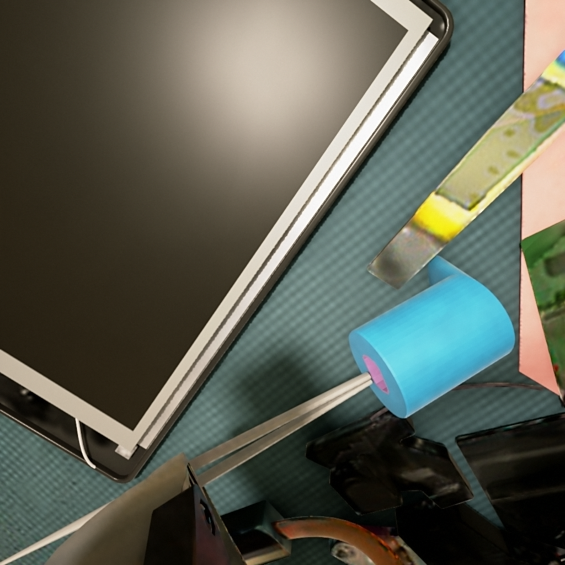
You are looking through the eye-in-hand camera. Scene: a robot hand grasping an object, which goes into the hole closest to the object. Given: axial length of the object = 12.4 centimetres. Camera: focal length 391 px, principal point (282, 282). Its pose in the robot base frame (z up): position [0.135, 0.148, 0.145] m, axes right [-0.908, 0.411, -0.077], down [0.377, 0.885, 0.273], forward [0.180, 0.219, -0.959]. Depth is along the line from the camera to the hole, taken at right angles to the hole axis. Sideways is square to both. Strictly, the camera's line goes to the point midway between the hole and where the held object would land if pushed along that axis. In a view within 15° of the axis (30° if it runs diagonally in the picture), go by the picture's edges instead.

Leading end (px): (369, 377)
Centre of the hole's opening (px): (375, 374)
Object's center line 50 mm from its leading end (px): (219, 461)
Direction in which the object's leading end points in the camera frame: [0.89, -0.43, 0.18]
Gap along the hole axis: 0.8 mm
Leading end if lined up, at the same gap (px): (373, 375)
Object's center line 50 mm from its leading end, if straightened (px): (221, 465)

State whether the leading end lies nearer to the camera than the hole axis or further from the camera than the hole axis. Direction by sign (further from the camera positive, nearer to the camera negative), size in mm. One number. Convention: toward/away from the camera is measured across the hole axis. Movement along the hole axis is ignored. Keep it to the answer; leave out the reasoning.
4.8

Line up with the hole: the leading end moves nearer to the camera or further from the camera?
Nearer

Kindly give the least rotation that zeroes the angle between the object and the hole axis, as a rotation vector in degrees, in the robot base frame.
[0, 0, 1]

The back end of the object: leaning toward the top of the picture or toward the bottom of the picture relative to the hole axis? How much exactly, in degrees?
Up, 1°

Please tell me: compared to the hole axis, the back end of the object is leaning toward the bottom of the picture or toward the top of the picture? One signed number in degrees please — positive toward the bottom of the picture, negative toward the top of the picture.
-1

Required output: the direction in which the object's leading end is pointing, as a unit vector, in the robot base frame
[-0.93, 0.02, -0.36]

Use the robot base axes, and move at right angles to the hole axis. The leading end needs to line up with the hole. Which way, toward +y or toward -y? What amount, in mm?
-y, 2.4 mm
